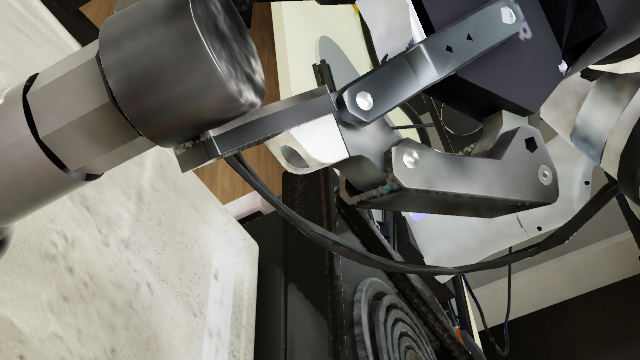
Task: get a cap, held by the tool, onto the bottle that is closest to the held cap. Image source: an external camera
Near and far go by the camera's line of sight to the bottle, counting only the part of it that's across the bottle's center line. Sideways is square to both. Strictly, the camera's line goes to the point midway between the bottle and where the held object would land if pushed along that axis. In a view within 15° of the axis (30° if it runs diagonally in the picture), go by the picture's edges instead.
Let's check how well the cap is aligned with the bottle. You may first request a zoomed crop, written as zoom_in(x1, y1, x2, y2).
zoom_in(0, 0, 280, 280)
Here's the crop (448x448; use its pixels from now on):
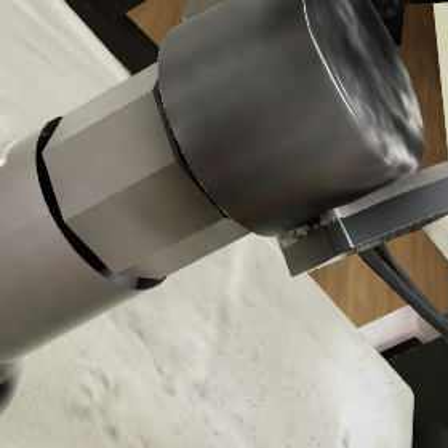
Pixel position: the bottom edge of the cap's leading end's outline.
[283, 236]
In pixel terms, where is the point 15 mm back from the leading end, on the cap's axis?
[316, 91]
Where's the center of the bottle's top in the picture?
[218, 141]
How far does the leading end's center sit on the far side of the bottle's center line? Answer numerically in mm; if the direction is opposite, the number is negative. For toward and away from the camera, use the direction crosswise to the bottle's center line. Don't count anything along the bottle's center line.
-3.6
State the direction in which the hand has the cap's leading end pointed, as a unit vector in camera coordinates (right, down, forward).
[-0.89, 0.36, 0.27]
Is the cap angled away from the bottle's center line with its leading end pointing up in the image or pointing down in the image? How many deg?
3° up
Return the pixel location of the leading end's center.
[229, 132]
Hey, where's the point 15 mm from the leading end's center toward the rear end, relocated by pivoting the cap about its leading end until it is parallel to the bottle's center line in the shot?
[313, 87]
